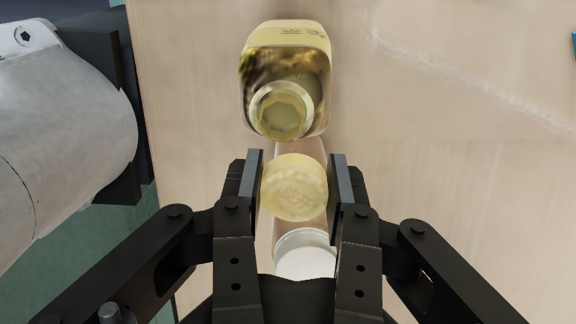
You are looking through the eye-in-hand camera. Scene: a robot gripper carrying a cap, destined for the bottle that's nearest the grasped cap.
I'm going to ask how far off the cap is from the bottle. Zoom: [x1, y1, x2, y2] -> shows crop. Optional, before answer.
[210, 50, 410, 250]
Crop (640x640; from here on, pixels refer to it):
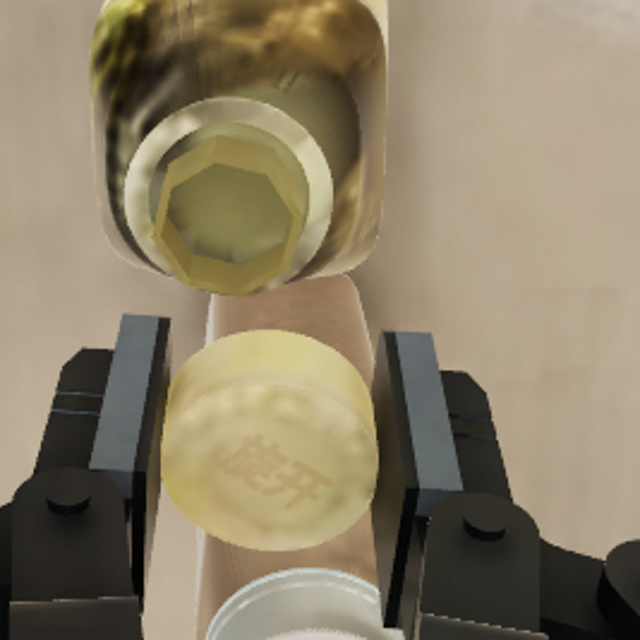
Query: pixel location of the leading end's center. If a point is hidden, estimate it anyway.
(267, 412)
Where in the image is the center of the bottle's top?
(227, 227)
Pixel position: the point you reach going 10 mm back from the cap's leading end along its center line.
(265, 456)
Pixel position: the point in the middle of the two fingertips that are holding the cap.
(271, 405)
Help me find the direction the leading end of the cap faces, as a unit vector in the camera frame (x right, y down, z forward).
[0.04, -0.56, 0.83]
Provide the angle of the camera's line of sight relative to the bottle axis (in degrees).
20.8
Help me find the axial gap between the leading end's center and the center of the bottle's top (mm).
36.0
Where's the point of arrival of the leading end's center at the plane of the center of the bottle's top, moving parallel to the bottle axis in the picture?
(272, 309)
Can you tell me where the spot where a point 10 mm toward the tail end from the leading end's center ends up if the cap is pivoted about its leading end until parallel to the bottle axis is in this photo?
(266, 448)
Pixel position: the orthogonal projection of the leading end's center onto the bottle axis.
(213, 320)
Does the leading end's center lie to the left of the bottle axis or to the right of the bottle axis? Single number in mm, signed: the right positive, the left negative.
8.8
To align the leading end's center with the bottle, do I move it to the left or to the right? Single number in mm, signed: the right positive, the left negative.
-8.8
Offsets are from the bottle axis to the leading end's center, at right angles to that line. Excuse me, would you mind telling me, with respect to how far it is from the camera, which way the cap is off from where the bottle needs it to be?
Too far from the camera
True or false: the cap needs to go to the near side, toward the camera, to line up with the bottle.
True
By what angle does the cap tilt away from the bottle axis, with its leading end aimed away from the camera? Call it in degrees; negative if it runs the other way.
-7.9
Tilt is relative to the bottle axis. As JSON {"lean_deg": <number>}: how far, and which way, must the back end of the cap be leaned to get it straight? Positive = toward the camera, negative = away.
{"lean_deg": 7.9}
